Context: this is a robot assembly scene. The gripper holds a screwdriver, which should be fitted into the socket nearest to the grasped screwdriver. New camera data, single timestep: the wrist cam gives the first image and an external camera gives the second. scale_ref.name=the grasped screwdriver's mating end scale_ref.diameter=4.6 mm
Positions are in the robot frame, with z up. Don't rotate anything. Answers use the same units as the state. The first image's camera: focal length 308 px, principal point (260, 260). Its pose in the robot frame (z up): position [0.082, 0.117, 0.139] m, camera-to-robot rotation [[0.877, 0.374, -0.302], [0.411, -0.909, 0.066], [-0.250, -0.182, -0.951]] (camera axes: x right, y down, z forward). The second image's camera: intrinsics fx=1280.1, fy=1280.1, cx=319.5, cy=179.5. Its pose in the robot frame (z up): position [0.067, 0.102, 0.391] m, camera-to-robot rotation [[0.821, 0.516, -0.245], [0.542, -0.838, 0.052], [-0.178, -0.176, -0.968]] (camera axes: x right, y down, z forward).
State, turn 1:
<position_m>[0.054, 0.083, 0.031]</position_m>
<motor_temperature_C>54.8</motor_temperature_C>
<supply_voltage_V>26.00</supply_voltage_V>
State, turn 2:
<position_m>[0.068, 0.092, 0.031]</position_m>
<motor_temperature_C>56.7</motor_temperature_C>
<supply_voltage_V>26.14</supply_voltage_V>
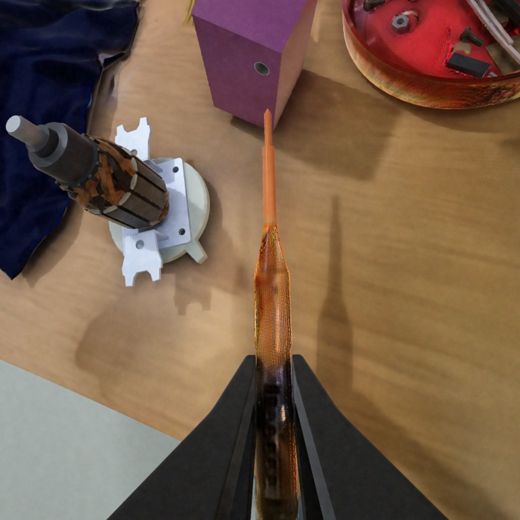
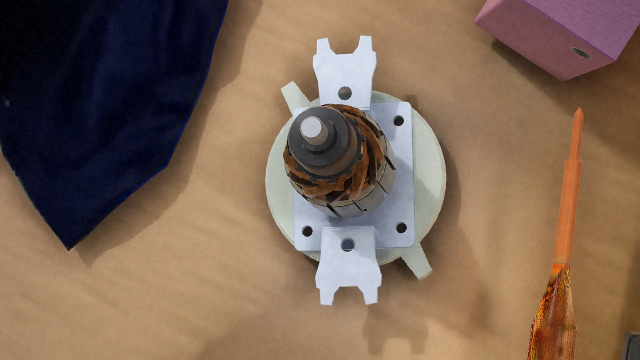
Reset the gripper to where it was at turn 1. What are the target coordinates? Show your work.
Now at [0.068, 0.092, 0.031]
Move by [-0.014, -0.009, 0.000]
x: 0.068 - 0.014 = 0.054
y: 0.092 - 0.009 = 0.083
z: 0.031 + 0.000 = 0.031
Answer: [0.054, 0.083, 0.031]
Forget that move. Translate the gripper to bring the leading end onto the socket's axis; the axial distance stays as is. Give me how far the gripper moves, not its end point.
[-0.007, 0.000, 0.003]
